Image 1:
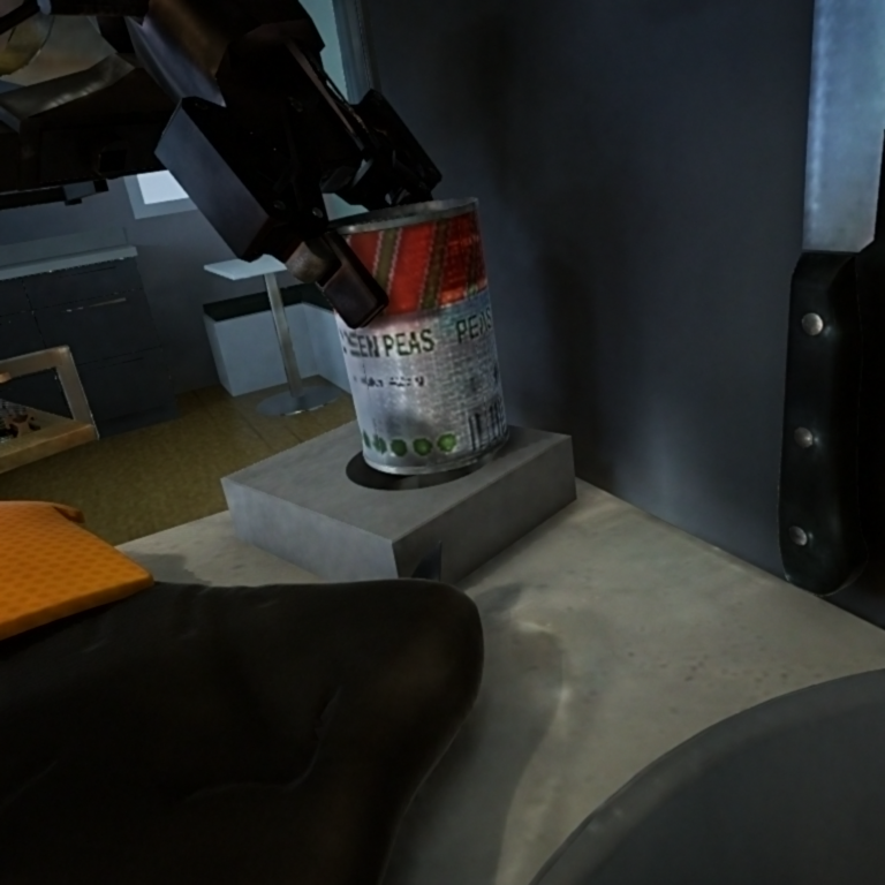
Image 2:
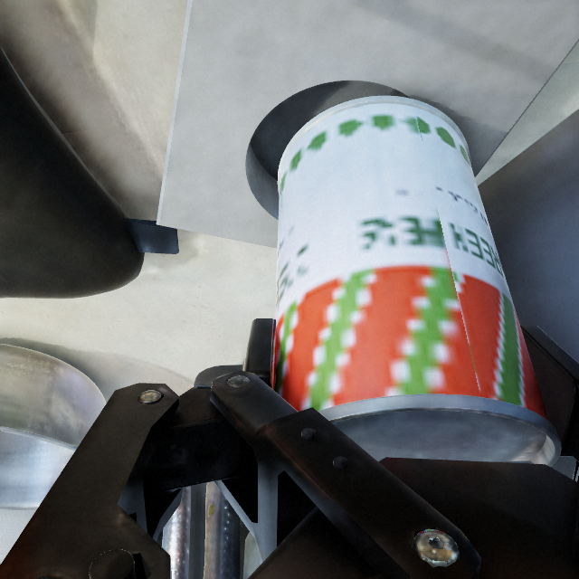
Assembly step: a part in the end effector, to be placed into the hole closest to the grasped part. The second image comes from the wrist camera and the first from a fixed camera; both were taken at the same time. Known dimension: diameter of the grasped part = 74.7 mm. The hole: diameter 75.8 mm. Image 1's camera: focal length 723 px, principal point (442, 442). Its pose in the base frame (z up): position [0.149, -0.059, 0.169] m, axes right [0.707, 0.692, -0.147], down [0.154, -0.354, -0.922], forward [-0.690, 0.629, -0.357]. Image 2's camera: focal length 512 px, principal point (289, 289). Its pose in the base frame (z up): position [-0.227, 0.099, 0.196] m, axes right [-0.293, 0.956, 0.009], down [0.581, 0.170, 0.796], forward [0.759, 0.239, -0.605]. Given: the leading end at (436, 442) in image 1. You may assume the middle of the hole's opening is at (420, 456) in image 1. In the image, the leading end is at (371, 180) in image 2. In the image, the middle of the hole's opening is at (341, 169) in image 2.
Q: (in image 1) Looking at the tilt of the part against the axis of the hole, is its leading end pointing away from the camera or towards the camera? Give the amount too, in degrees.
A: away, 1 deg

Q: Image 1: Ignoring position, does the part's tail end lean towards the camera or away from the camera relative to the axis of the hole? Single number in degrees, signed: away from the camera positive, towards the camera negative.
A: -1

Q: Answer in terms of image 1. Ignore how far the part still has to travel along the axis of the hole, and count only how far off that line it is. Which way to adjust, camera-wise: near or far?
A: Near.

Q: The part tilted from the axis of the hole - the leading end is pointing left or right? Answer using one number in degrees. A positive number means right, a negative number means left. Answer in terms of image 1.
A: 1

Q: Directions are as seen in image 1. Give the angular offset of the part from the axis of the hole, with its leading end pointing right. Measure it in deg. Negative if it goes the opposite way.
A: 1
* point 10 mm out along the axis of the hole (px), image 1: (417, 438)
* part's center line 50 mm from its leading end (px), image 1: (419, 347)
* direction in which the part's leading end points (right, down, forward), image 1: [0.16, 0.91, 0.38]
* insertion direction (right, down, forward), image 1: [0.15, 0.92, 0.36]
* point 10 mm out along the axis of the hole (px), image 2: (343, 186)
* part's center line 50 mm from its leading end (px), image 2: (384, 278)
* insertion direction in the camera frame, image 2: [-0.01, -0.80, 0.61]
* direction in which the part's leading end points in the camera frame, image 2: [0.01, -0.80, 0.60]
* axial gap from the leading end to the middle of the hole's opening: 3.1 mm
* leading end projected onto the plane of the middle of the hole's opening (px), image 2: (370, 175)
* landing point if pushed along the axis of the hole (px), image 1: (437, 447)
